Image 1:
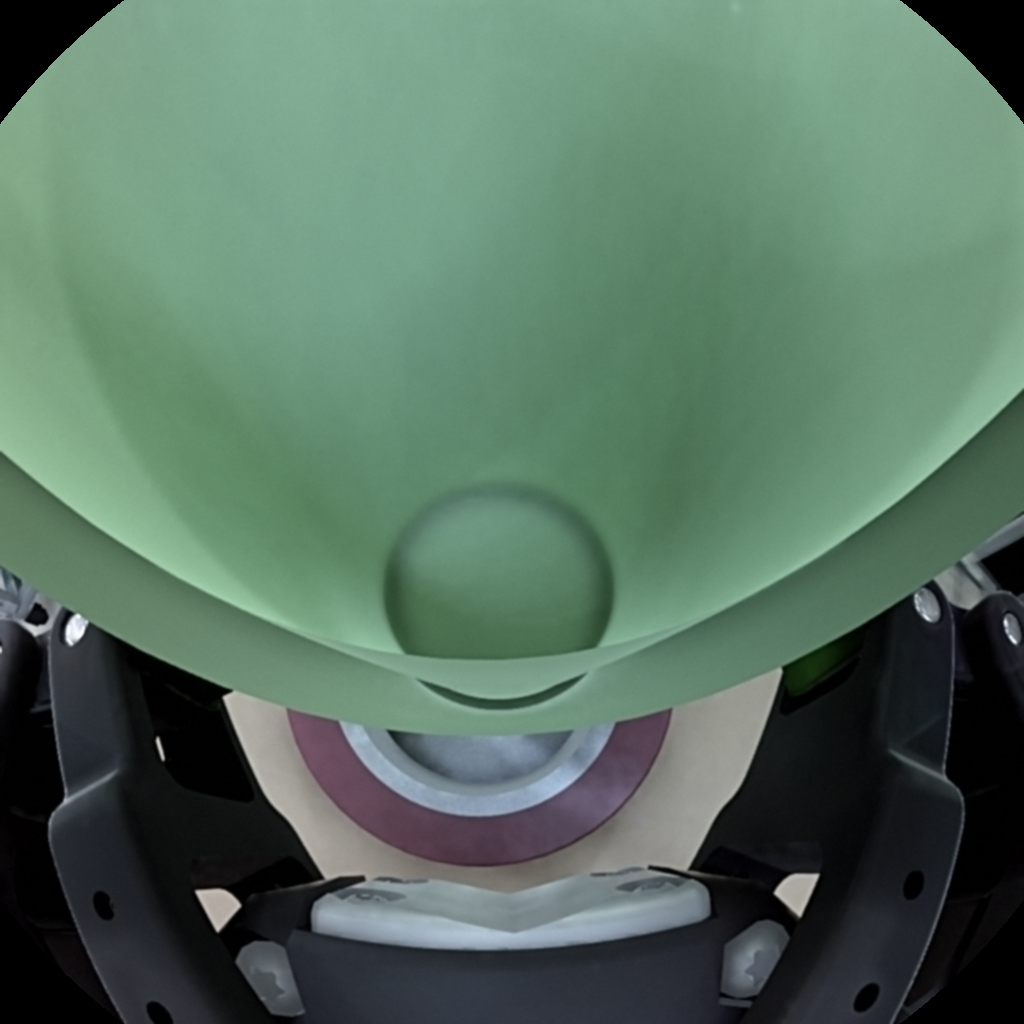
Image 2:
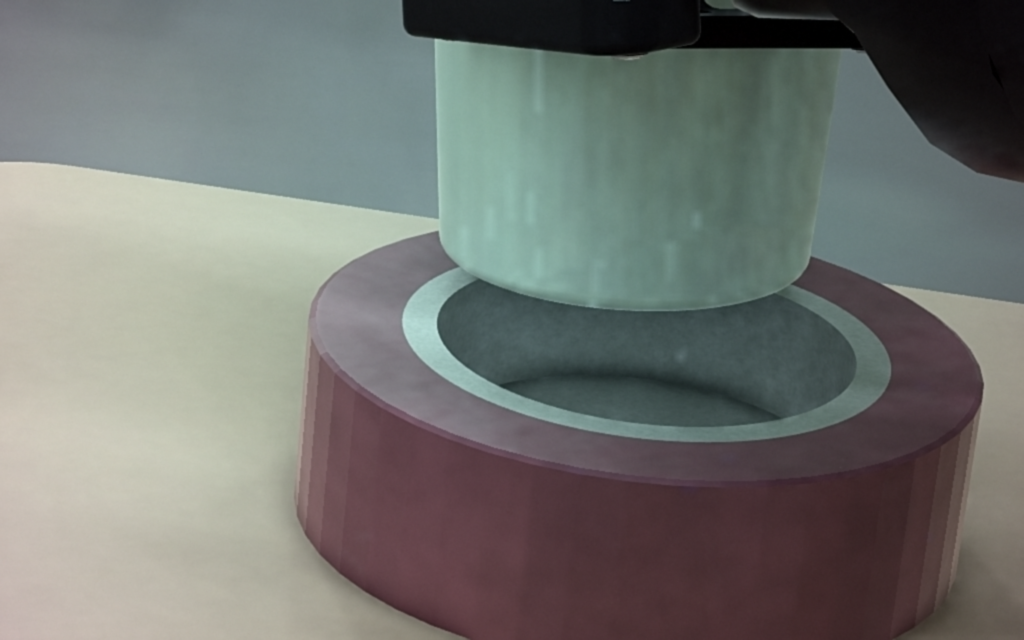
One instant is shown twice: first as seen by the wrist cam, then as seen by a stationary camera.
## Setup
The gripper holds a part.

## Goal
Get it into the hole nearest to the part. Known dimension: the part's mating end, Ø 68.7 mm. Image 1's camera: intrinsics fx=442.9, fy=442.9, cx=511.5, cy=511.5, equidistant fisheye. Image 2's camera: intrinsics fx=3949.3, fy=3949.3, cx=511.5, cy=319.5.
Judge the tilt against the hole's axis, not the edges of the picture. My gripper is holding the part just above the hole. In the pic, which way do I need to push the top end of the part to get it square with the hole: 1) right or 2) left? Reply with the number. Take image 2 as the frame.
1
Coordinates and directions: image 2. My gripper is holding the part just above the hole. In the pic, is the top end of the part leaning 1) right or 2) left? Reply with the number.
2
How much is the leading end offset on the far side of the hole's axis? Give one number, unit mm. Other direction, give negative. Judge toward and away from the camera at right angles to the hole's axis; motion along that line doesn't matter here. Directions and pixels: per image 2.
+21.3
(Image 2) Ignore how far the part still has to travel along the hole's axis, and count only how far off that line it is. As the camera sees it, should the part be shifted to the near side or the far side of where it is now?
the near side
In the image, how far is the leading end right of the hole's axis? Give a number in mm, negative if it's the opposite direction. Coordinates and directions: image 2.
-5.7
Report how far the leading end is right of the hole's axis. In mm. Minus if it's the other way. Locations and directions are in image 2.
-5.7
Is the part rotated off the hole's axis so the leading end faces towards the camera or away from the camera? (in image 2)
towards
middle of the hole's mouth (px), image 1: x=474, y=668
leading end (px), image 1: x=498, y=590
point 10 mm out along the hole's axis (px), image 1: x=472, y=665
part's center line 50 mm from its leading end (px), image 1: x=495, y=497
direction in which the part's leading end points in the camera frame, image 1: [-0.02, 0.49, 0.87]
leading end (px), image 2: x=623, y=255
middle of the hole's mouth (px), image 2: x=646, y=340
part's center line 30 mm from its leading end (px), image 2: x=634, y=93
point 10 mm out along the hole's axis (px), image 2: x=653, y=286
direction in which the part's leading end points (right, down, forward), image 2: [-0.05, 0.94, 0.32]
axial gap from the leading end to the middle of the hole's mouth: 6.9 mm
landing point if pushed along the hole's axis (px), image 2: x=619, y=291
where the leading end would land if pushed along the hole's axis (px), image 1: x=498, y=596
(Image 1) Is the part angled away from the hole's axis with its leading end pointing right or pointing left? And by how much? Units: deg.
right, 1 degree
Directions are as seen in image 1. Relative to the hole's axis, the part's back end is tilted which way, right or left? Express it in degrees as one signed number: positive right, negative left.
-1
